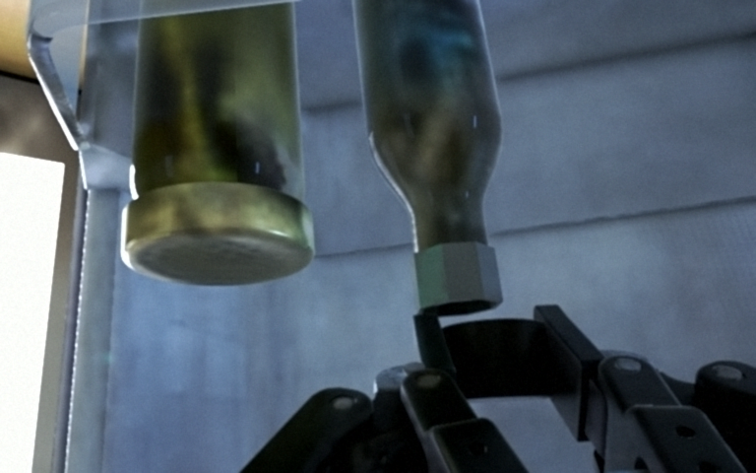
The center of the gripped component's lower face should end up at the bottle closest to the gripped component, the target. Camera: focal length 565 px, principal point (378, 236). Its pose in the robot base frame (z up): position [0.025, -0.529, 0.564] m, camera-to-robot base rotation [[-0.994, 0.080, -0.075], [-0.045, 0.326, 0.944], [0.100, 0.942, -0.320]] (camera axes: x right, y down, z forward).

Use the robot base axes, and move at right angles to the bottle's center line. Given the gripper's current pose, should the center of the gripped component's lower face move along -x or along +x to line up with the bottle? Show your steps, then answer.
Move right ≈ -8.0 mm, along [-0.97, -0.23, 0.00]
Move farther from the camera ≈ 0.0 mm, along [-0.23, 0.97, 0.00]
x: -8.0 × -0.97 + 0.0 × -0.23 = 7.8 mm
=> +x
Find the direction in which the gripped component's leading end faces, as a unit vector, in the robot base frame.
[-0.06, -0.01, -1.00]
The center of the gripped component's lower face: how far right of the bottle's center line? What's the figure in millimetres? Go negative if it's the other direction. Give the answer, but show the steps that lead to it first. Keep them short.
Leading end at (490, 327), bottle at (459, 309)
Gap along the axis ≈ 6.5 mm
Pushed straight on, it lands at (486, 305)
Its miss has a component of 28.0 px right
Scale that way ≈ 3.48 px/mm
Offset = 28.0 / 3.48 = 8.0 mm
=> 8.0
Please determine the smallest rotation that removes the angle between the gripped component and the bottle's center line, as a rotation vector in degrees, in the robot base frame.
[1, -3, 0]
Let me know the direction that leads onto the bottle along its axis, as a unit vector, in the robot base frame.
[0.00, 0.00, -1.00]
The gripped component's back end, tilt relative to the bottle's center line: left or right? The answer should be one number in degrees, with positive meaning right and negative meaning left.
-3
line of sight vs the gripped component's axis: 81°
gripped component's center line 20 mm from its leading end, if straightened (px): (502, 400)
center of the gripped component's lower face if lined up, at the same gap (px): (462, 331)
